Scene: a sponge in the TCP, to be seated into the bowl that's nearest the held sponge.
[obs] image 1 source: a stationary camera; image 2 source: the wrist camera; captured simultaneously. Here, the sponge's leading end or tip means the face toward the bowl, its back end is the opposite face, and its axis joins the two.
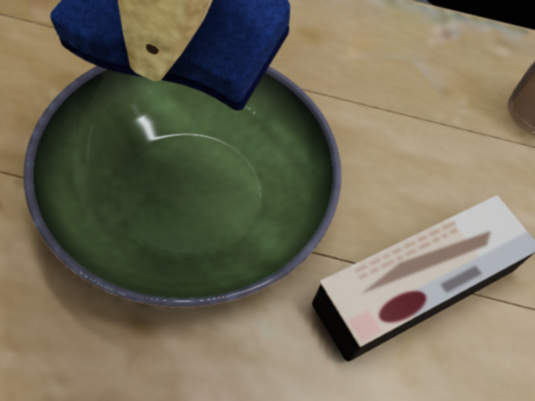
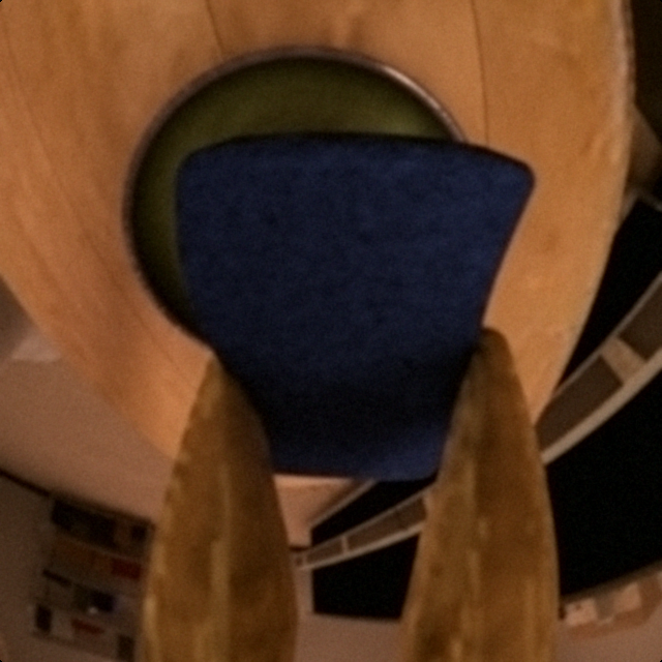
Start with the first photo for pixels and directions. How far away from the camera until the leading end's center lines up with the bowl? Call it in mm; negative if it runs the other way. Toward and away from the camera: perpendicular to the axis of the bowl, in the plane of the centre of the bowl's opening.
-24.4

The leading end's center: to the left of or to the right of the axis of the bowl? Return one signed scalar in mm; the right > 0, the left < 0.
-4.6

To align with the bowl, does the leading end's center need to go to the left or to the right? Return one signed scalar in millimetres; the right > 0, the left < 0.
4.6

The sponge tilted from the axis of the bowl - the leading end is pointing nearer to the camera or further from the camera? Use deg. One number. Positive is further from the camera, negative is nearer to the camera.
2.7

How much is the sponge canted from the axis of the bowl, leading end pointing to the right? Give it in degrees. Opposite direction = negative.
6.0
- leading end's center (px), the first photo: [176, 37]
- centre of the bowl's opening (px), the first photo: [187, 156]
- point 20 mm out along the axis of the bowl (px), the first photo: [187, 138]
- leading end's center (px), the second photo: [352, 332]
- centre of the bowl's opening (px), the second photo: [301, 250]
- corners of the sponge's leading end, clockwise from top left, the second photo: [192, 148], [495, 133], [436, 432], [275, 434]
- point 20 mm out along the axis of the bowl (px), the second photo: [300, 269]
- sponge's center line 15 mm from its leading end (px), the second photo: [353, 367]
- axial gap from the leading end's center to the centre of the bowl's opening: 82.5 mm
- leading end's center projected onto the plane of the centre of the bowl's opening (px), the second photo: [336, 221]
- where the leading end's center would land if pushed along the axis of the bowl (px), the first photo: [179, 127]
